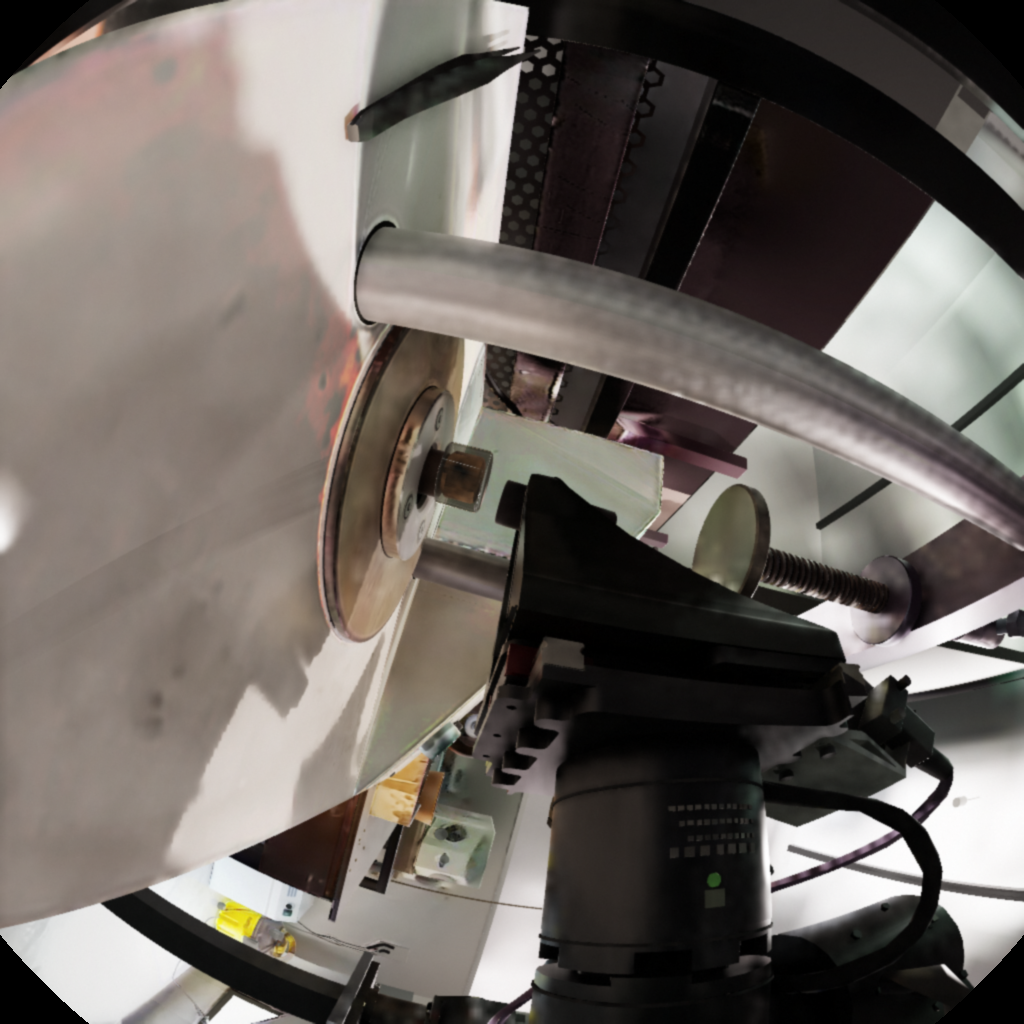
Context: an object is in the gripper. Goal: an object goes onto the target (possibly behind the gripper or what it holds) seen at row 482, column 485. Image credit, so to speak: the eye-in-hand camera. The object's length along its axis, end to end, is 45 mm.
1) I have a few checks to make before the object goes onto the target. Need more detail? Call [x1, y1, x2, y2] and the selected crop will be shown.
[430, 410, 600, 580]
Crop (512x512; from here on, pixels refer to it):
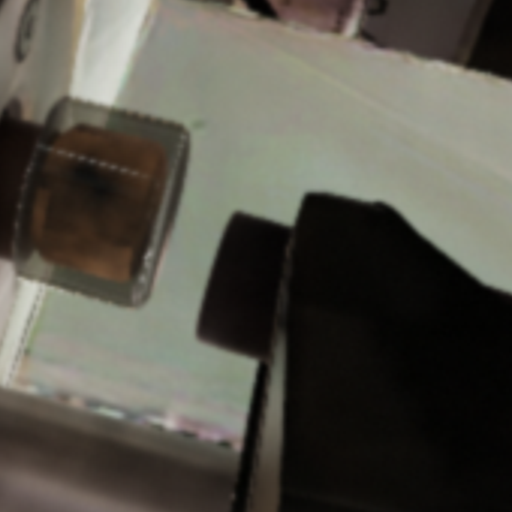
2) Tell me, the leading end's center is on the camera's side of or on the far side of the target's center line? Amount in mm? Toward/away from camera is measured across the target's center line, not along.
Can't tell exactly from this view: somewhere between 11 mm to the camera's side and 8 mm to the far side. I'd look again from closer, or from another side.
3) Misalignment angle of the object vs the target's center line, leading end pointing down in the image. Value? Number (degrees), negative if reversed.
-2
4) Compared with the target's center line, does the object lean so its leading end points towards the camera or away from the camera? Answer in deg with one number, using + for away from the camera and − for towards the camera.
1
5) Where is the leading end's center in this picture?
(213, 275)
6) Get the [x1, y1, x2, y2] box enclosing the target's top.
[142, 128, 193, 310]
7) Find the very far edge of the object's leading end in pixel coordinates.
(218, 275)
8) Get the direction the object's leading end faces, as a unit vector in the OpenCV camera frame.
[-0.96, -0.29, 0.04]
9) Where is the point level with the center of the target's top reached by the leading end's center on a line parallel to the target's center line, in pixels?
(159, 261)
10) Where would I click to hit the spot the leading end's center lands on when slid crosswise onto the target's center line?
(223, 234)
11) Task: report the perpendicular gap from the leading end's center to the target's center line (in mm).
6 mm
